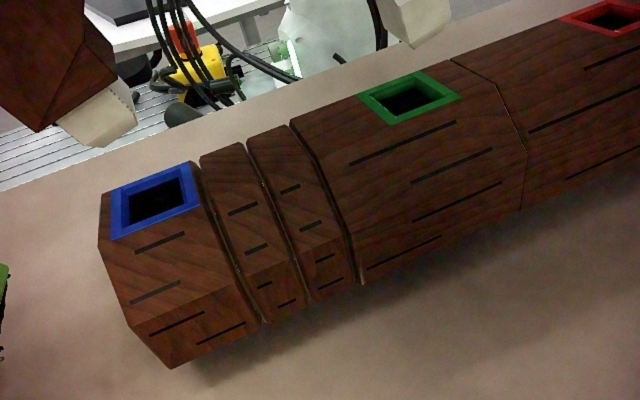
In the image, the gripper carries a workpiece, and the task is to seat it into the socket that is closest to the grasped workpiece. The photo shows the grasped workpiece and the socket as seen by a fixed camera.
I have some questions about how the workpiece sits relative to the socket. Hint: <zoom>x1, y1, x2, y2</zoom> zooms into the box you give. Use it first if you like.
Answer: <zoom>350, 0, 510, 160</zoom>
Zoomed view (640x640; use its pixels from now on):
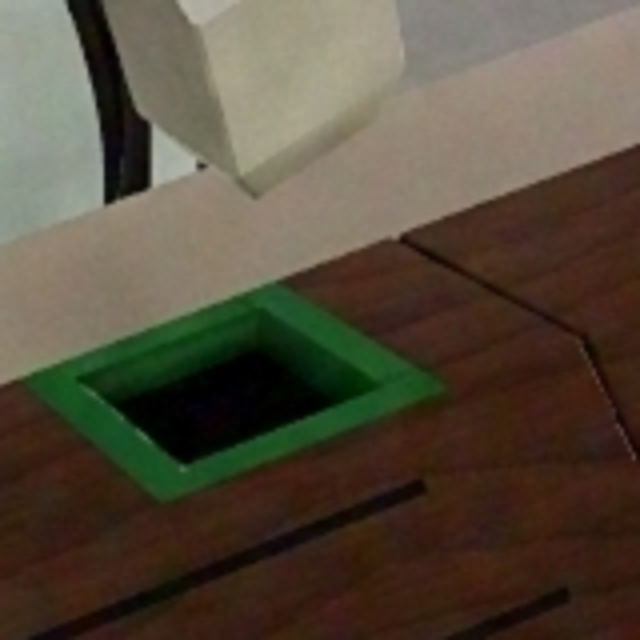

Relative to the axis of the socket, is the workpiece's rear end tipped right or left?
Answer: Left

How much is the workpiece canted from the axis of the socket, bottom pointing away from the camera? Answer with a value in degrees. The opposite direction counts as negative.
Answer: 12

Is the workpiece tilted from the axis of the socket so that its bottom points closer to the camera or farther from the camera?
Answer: Farther

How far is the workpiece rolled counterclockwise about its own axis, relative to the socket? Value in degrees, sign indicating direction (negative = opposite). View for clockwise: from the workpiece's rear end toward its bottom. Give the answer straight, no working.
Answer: 1
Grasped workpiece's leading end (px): [277, 137]
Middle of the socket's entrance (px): [222, 382]
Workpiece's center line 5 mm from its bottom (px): [260, 66]
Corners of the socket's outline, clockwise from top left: [82, 378], [258, 312], [372, 387], [182, 461]
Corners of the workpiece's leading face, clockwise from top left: [168, 153], [299, 66], [394, 120], [254, 213]
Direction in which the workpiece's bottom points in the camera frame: [0.38, 0.56, 0.74]
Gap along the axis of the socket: 15.6 mm
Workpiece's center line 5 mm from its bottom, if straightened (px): [274, 55]
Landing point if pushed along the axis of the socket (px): [286, 363]
